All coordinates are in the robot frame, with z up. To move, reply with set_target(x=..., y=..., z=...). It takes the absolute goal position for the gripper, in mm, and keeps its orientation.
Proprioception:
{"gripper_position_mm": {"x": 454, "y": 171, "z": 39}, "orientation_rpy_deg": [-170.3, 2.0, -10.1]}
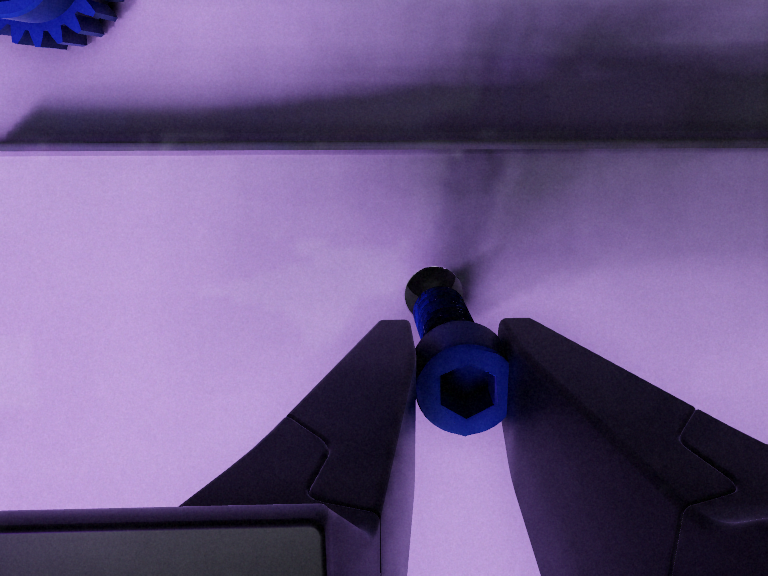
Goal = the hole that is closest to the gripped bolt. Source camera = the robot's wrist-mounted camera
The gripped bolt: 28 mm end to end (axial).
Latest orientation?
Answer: [-170.3, 2.0, -10.1]
